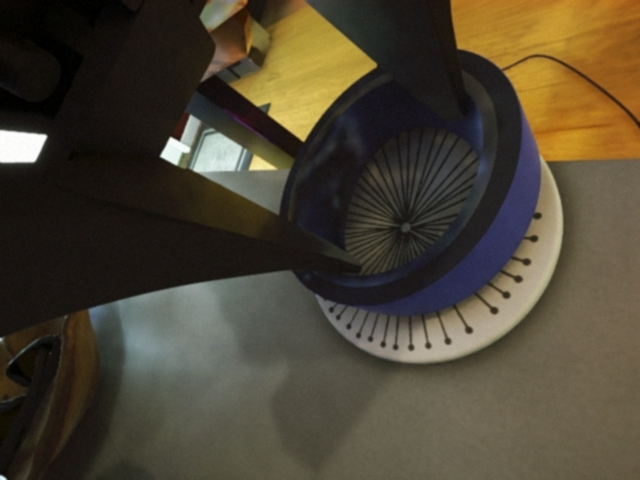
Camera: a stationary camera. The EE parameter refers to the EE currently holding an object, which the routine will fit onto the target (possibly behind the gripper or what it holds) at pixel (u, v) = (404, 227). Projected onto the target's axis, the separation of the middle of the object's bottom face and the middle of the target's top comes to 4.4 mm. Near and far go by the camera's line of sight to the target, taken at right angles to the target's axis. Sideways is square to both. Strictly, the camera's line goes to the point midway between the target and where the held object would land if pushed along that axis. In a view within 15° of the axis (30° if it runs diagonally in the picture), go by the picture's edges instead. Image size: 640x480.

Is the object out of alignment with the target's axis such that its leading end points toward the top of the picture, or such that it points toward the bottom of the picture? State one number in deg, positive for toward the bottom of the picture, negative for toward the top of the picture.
-1
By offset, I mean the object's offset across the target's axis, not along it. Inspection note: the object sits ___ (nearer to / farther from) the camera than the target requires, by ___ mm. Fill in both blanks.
Farther from, 7 mm
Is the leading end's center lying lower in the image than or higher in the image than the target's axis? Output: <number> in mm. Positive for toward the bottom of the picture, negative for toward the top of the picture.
-9
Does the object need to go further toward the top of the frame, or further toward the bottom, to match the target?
Further toward the bottom
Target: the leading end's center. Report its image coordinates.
(403,197)
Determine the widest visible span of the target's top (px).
270 px
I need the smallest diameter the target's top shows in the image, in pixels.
229 px
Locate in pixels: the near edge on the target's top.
(515,321)
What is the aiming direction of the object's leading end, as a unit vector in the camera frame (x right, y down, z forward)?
[0.65, 0.30, 0.70]
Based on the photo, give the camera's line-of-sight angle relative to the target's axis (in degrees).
34°
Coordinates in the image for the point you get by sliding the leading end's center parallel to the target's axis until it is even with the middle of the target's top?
(408,201)
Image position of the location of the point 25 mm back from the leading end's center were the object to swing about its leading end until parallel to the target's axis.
(371,169)
